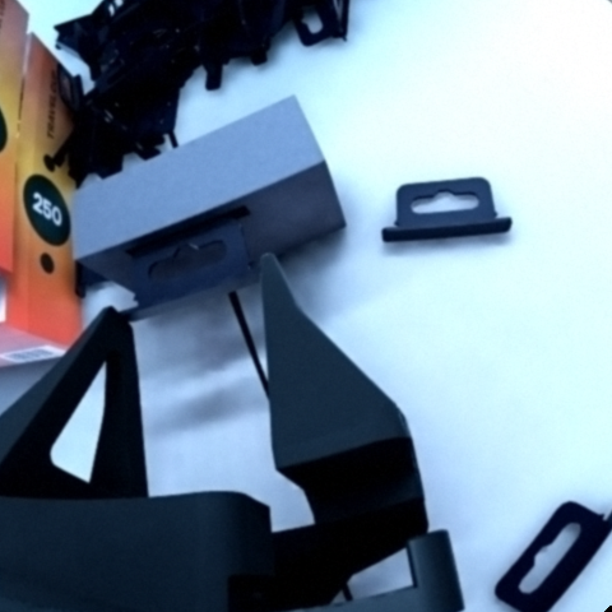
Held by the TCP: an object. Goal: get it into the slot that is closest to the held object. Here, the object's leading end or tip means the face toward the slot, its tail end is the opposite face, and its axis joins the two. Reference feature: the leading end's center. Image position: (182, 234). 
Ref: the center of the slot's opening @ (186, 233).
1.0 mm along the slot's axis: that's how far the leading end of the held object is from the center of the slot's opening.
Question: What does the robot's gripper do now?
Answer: It's lined up and straight, so push it straight in.

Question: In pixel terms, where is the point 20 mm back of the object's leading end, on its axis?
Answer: (192, 287)

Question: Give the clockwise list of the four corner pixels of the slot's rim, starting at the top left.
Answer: (124, 251), (244, 205), (251, 213), (134, 257)

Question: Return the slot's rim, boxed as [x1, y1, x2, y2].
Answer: [124, 205, 251, 257]

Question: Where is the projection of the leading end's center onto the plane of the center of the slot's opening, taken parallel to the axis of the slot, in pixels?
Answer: (181, 232)

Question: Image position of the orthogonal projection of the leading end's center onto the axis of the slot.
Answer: (187, 236)
